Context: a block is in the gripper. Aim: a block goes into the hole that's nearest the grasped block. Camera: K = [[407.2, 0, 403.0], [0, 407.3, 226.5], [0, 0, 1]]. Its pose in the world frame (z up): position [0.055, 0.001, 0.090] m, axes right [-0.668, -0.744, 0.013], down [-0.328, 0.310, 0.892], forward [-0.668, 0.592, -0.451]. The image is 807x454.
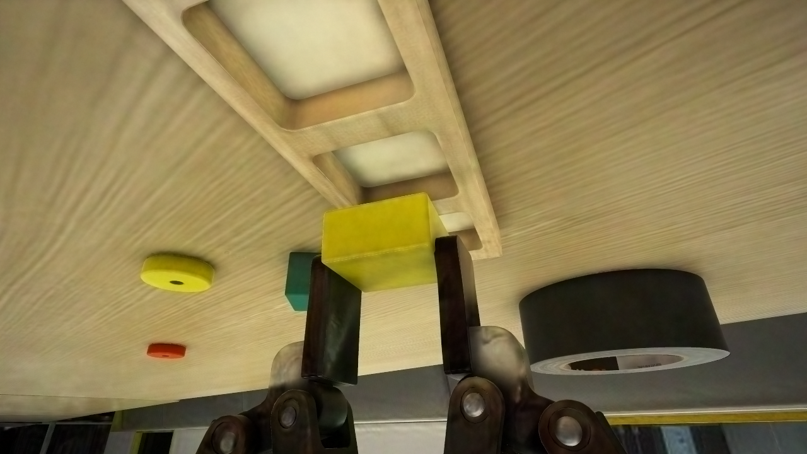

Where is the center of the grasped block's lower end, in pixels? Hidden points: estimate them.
x=391, y=223

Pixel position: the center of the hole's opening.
x=390, y=178

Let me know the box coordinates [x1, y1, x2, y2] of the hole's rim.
[307, 127, 461, 214]

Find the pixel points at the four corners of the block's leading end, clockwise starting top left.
x=322, y=210, x=426, y=189, x=450, y=235, x=363, y=249

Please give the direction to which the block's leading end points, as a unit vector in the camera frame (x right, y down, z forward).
[-0.03, -0.89, 0.45]

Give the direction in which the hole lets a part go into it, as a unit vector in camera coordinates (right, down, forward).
[-0.01, -0.89, 0.45]

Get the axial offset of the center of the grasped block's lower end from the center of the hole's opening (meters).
0.0161 m

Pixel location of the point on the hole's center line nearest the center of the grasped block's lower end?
x=390, y=221

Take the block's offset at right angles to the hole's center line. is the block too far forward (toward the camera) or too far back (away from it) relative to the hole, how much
too far back, 1.6 mm

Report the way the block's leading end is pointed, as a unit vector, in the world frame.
[0.02, 0.01, -1.00]

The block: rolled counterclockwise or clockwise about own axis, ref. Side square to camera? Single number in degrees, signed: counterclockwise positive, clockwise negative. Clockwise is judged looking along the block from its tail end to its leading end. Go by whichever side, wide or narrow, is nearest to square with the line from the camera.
+19

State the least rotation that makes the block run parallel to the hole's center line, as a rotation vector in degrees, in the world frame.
[-1, 1, 0]

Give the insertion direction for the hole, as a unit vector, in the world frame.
[0.00, 0.00, -1.00]

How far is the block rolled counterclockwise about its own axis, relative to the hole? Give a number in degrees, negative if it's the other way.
-1

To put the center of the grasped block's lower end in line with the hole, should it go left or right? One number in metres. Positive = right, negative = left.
-0.0001

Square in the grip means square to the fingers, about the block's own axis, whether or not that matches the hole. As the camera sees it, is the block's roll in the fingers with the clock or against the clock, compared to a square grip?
with the clock

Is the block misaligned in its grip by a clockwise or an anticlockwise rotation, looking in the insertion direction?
Clockwise
